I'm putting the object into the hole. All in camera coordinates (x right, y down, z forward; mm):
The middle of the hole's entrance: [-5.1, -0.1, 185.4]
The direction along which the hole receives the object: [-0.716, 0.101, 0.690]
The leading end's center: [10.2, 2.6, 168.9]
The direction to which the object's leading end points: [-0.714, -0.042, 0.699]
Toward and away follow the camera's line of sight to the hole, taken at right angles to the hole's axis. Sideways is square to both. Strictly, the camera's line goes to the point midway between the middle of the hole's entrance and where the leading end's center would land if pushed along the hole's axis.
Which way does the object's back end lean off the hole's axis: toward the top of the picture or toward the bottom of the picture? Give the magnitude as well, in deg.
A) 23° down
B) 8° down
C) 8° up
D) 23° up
B

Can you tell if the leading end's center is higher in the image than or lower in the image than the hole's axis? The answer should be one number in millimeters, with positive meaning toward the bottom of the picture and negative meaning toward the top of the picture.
+4.9

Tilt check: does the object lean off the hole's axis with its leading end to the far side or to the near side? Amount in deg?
1° to the far side

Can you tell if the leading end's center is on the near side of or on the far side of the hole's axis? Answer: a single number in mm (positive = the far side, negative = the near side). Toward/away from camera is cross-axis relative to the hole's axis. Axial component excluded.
-1.7
